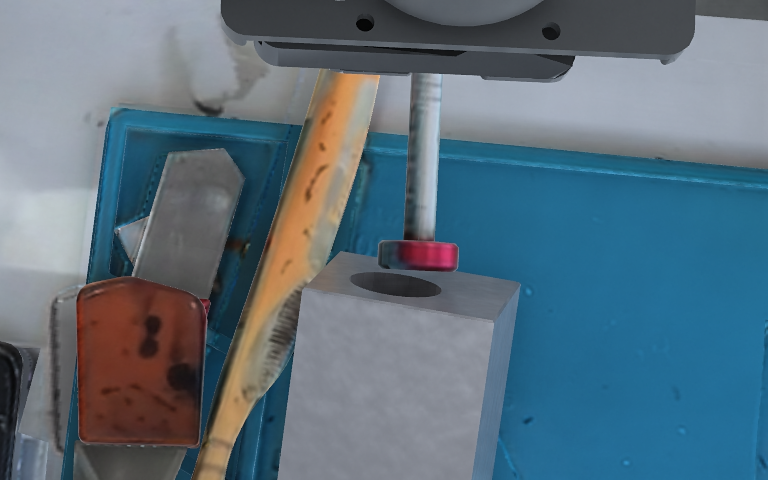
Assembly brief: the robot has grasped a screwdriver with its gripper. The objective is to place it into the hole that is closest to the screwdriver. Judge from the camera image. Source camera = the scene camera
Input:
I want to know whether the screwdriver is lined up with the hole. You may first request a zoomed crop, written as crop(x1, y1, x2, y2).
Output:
crop(250, 0, 550, 300)
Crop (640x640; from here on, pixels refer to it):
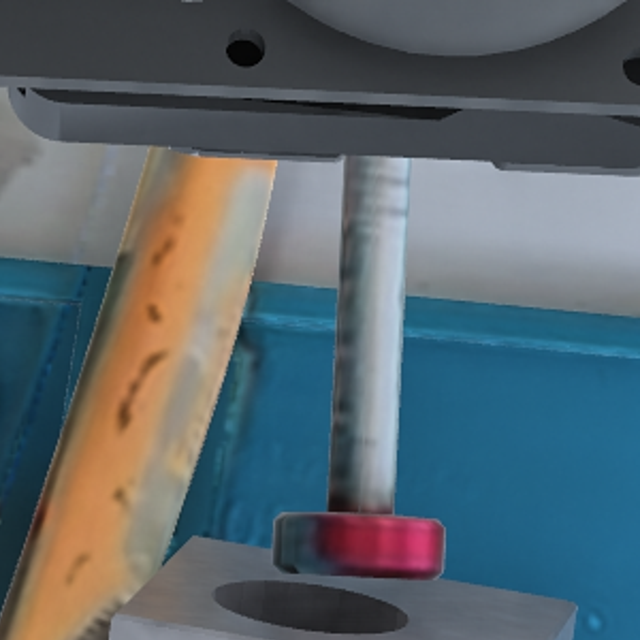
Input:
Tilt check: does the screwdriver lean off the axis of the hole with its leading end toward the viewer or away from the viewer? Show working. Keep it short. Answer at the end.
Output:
If it were straight, the screwdriver would be seen about 77° from end-on
It's seen about 90° from end-on
Its back end leans 90 - 77 = 13° away from the viewer, so its leading end points toward the viewer
Answer: toward
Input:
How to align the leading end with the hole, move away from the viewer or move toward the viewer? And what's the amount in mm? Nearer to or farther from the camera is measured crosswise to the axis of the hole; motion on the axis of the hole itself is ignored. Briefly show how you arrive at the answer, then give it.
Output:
Leading end at (357, 576), hole at (310, 607)
Gap along the axis ≈ 3.9 mm
Pushed straight in, it lands at (352, 608)
Its miss has a component of 4.1 px away from the viewer
Scale that way ≈ 2.02 px/mm
Offset = 4.1 / 2.02 = 2.0 mm
Answer: 2.0 mm toward
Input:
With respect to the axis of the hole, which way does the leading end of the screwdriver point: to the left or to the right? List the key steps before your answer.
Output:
Leading end at (357, 576)
30 mm back along its center line: (369, 317)
If it were straight, that would be at (392, 324)
The difference has a component of 23.1 px to the left
At about 8.68 px/mm, that's 23.1 / 8.68 = 2.7 mm
Its back end leans asin(2.7 / 30) = 5° that way, so its leading end points to the right
Answer: right
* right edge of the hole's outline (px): (410, 620)
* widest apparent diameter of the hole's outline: 201 px
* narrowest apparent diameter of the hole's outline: 47 px
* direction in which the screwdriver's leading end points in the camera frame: [-0.05, 1.00, 0.00]
